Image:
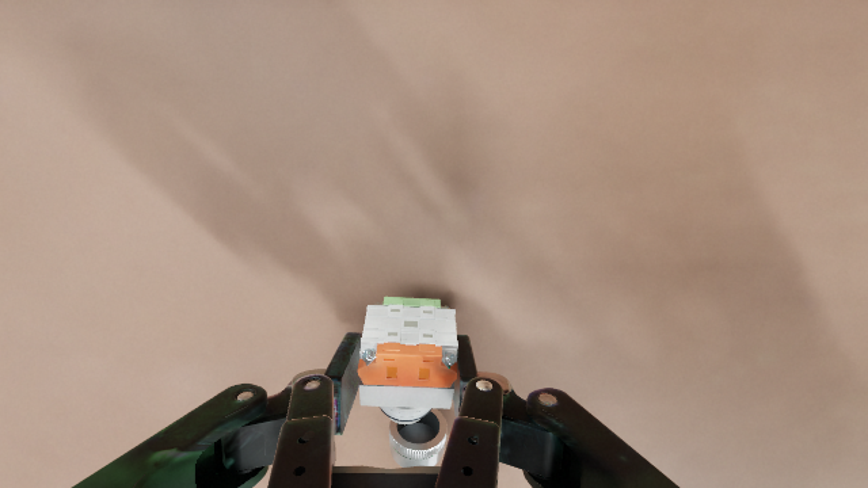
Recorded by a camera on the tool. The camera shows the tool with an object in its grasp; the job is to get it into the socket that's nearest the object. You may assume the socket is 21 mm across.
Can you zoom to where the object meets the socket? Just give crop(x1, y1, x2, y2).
crop(250, 238, 500, 488)
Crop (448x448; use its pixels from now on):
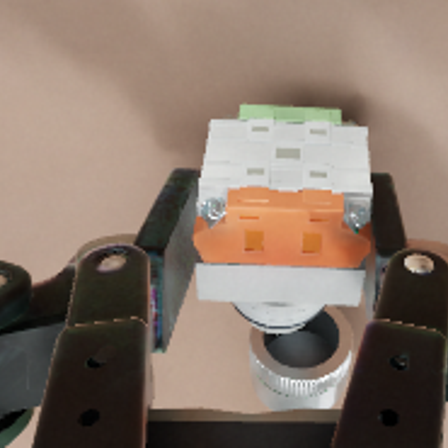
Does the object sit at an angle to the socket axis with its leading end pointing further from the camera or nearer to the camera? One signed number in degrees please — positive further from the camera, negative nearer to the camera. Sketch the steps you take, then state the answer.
If it were straight, the object would be seen about 45° from end-on
It's seen about 30° from end-on
Its tail end leans 45 - 30 = 15° nearer to the camera, so its leading end points further from the camera
Final answer: 15
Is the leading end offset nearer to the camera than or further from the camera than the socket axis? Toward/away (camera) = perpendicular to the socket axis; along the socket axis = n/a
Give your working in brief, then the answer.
Leading end at (278, 295), socket at (301, 334)
Gap along the axis ≈ 15.9 mm
Pushed straight in, it lands at (277, 340)
Its miss has a component of 6.7 px nearer to the camera
Scale that way ≈ 3.07 px/mm
Offset = 6.7 / 3.07 = 2.2 mm
Final answer: Nearer
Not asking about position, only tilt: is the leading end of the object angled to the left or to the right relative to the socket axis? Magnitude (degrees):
1 degree left
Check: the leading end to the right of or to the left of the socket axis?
Left
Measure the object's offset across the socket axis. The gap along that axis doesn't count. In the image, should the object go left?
No
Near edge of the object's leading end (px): (276, 335)
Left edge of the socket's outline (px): (262, 333)
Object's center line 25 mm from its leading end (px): (282, 237)
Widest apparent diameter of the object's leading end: 80 px
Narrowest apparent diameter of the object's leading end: 76 px
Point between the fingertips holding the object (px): (285, 210)
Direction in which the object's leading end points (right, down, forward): [-0.08, 0.81, 0.59]
